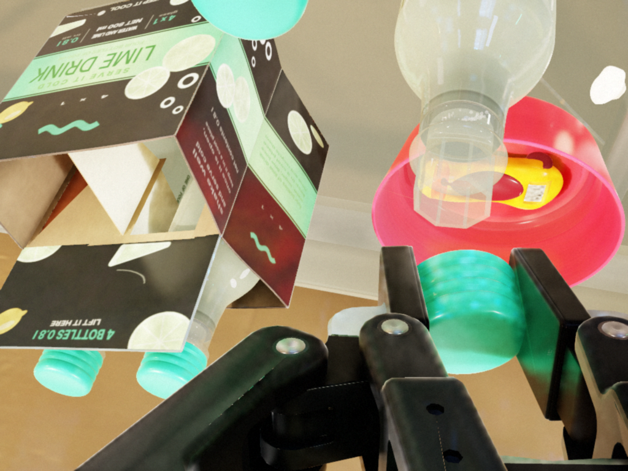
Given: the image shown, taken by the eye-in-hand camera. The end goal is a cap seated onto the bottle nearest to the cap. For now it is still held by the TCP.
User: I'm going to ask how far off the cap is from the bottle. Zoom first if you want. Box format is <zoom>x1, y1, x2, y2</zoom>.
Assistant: <zoom>328, 110, 628, 410</zoom>
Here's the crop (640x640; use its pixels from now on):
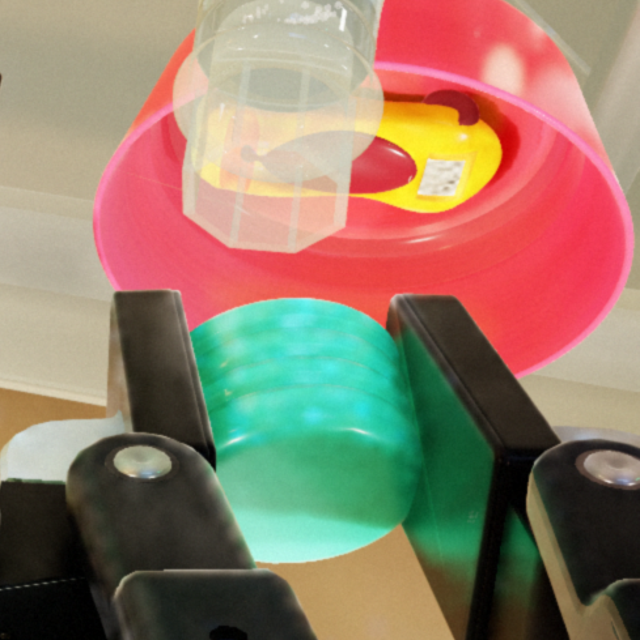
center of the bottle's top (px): (264, 197)
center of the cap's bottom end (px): (277, 372)
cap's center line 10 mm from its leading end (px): (290, 446)
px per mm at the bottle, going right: 8.6
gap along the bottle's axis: 23.9 mm
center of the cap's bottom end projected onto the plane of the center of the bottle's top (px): (295, 209)
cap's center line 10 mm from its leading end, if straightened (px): (268, 449)
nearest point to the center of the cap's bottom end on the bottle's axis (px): (243, 360)
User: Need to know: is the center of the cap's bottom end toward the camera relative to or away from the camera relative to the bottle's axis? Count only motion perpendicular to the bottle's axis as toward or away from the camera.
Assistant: away
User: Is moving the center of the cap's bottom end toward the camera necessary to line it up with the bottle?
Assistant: yes
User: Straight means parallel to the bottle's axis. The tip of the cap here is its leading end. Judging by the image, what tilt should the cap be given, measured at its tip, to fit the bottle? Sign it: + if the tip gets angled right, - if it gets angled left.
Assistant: 12.7°
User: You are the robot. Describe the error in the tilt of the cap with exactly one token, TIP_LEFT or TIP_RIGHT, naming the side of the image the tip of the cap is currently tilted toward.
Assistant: TIP_LEFT
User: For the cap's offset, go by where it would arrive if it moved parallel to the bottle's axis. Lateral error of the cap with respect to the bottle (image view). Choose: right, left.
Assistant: Right
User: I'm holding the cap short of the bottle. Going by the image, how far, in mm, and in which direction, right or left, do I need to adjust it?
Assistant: 3.8 mm, left
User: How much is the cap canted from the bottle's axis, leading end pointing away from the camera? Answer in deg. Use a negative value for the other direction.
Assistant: 3.7
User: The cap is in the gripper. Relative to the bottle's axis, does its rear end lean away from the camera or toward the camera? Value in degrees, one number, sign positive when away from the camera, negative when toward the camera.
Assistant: -3.7
